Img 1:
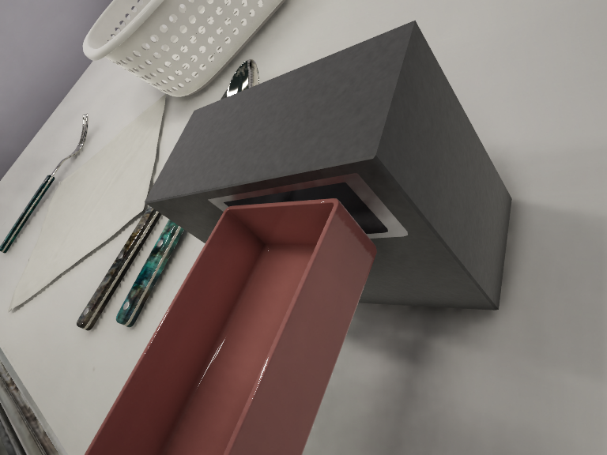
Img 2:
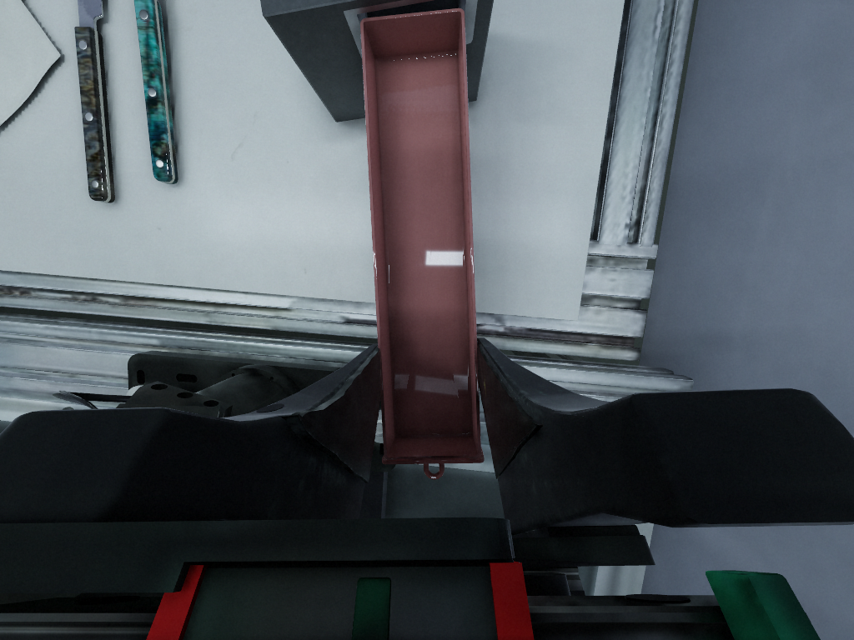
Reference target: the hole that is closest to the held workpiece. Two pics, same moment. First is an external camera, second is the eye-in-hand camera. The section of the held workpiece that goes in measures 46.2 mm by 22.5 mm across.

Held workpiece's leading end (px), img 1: (299, 224)
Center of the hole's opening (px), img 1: (302, 216)
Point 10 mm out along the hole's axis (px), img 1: (291, 245)
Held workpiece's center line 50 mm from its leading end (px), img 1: (221, 387)
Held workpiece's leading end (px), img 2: (414, 35)
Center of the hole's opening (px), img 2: (413, 28)
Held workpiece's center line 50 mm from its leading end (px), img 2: (419, 143)
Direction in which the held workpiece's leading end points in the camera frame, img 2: [-0.05, -1.00, -0.05]
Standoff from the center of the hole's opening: 2.8 mm
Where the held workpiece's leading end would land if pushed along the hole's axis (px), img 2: (413, 28)
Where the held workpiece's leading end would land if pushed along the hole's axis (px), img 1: (301, 216)
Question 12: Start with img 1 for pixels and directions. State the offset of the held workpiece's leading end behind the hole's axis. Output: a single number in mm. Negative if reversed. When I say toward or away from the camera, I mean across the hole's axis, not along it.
+0.2
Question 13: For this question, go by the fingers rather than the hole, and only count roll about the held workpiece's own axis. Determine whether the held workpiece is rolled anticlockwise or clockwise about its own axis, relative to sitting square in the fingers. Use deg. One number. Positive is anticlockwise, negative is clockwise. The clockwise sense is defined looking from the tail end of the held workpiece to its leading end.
+1
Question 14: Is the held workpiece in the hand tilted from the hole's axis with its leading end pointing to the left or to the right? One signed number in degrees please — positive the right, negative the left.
+5
